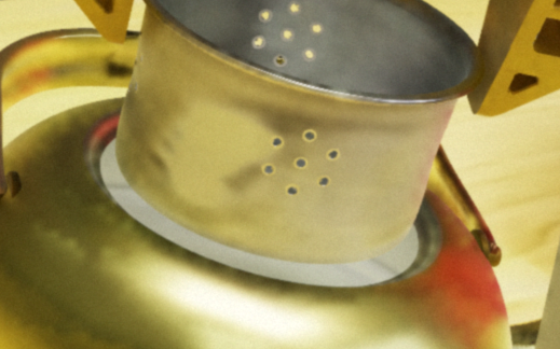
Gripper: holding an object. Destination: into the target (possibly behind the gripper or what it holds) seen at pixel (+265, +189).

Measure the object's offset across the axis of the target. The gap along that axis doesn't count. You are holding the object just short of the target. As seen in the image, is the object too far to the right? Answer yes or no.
No
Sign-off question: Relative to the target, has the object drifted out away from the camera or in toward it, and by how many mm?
In toward the camera, 8 mm
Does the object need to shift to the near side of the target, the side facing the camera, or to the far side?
far
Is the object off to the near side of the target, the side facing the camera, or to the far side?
near
